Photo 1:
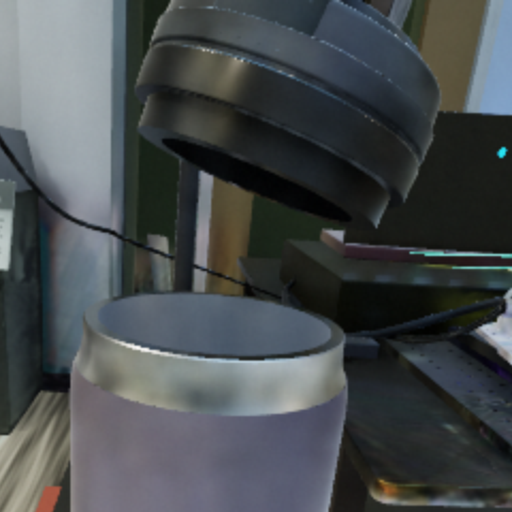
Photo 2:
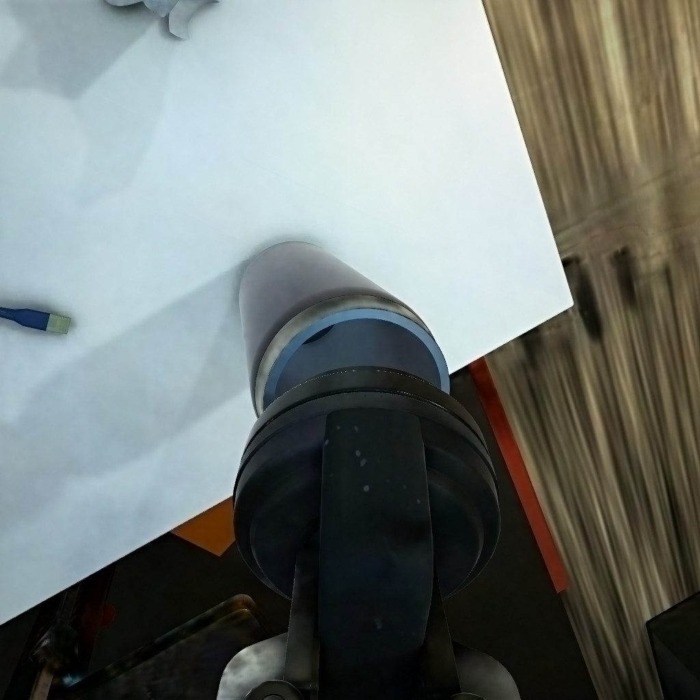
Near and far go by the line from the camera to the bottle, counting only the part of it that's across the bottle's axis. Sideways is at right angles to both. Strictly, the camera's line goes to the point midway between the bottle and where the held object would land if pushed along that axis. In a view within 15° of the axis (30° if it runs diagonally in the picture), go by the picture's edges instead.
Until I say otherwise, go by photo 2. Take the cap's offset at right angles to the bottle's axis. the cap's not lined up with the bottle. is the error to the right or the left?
to the left
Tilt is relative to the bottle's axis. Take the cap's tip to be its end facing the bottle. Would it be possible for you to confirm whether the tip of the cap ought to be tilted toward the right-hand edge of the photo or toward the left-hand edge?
It ought to be tilted toward the left-hand edge.
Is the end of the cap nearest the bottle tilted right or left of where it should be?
right
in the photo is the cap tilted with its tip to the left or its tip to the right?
right
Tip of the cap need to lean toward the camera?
No
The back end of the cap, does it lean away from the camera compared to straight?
Yes
